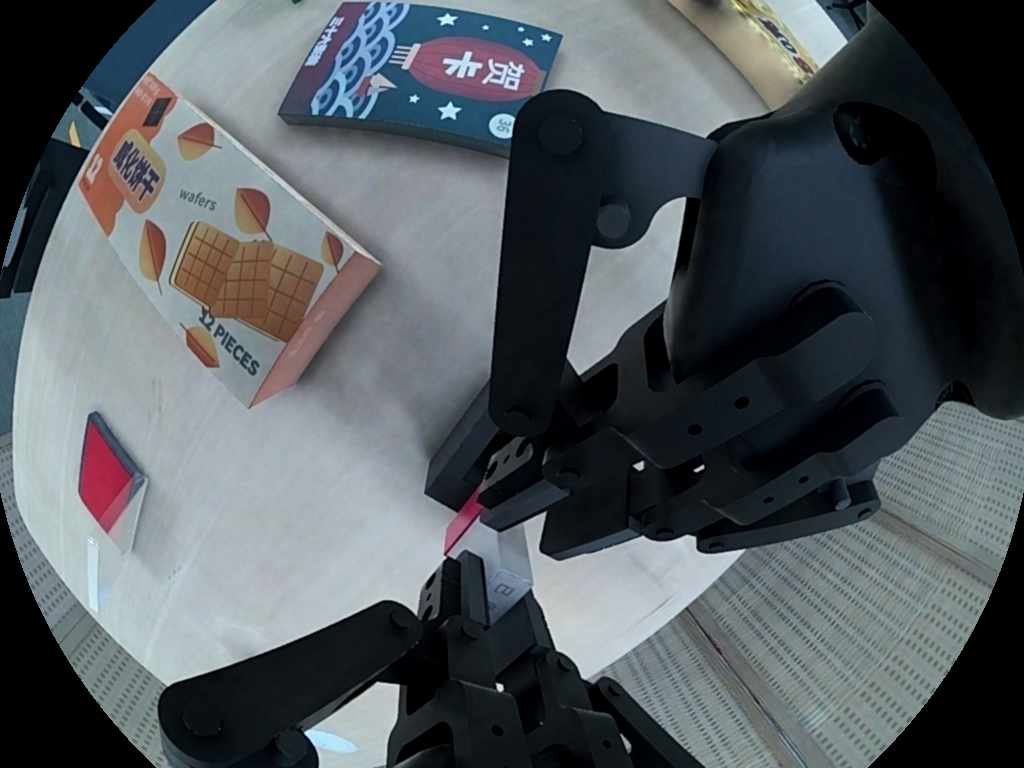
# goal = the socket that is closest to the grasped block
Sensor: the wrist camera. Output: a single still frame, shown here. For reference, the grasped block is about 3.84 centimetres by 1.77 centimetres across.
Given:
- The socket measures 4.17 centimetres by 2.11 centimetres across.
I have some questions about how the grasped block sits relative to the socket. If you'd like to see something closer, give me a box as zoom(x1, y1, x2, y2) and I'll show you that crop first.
zoom(310, 380, 620, 690)
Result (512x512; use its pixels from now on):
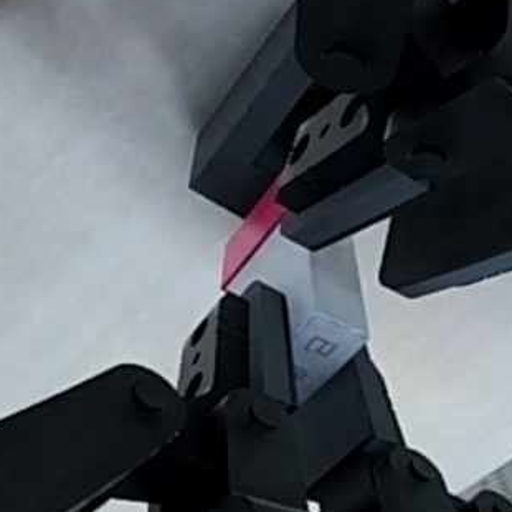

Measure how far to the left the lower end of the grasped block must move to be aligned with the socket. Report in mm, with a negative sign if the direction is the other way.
-15.5

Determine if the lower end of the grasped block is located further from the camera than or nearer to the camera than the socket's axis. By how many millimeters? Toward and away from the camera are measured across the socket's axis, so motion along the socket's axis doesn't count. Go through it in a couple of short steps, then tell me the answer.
Leading end at (284, 215), socket at (321, 128)
Gap along the axis ≈ 5.1 mm
Pushed straight in, it lands at (283, 206)
Its miss has a component of 70.1 px further from the camera
Scale that way ≈ 3.02 px/mm
Offset = 70.1 / 3.02 = 23.2 mm
=> further, 23.2 mm

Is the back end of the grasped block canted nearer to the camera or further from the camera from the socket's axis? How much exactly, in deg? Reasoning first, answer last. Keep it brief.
If it were straight, the grasped block would be seen about 32° from end-on
It's seen about 31° from end-on
Its back end leans 32 - 31 = 1° nearer to the camera, so its leading end points further from the camera
=> nearer, 1 degree

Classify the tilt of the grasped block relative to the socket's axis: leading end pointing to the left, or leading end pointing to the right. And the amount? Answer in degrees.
right, 2 degrees

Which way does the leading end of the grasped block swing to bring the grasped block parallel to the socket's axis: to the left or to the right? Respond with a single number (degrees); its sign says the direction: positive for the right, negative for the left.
-2

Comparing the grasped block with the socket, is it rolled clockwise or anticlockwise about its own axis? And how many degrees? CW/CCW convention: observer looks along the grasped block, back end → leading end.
0 degrees

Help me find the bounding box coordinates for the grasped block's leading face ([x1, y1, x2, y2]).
[223, 151, 348, 272]

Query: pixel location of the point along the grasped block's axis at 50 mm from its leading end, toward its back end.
(291, 328)

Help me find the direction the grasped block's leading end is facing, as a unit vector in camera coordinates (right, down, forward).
[-0.10, -0.18, 0.98]

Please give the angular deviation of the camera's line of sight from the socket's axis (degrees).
24 degrees

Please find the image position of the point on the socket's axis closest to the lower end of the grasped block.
(324, 135)

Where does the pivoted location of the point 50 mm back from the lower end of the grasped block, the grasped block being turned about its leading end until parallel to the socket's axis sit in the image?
(300, 330)
